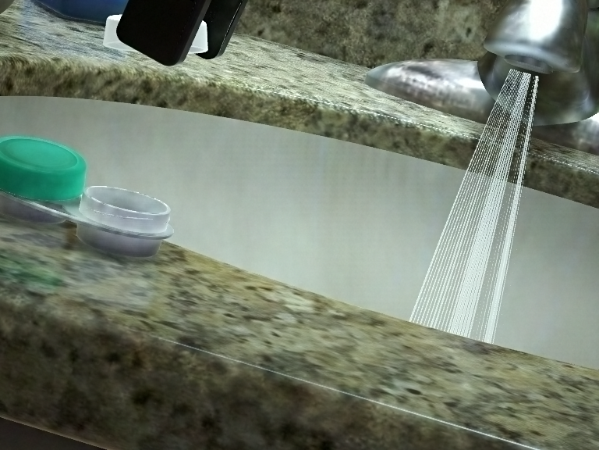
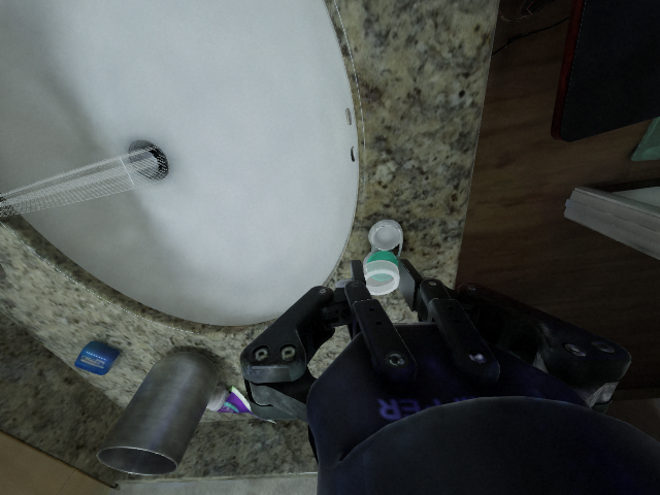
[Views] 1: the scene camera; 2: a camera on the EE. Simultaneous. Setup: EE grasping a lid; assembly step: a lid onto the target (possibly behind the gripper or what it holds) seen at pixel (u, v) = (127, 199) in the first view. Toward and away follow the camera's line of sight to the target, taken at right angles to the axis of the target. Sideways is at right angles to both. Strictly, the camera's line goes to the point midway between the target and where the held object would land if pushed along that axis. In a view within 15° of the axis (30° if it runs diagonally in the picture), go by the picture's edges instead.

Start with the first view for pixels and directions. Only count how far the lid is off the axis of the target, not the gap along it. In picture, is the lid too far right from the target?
No
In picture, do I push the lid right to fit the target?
Yes
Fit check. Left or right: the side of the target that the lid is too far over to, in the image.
Left
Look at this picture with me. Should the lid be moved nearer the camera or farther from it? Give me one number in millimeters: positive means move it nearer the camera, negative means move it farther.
+16.9 mm
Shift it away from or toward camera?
Toward
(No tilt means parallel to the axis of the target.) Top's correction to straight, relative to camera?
4° toward the camera.
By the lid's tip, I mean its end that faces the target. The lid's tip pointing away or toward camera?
toward
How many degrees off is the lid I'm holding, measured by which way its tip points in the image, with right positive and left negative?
10°
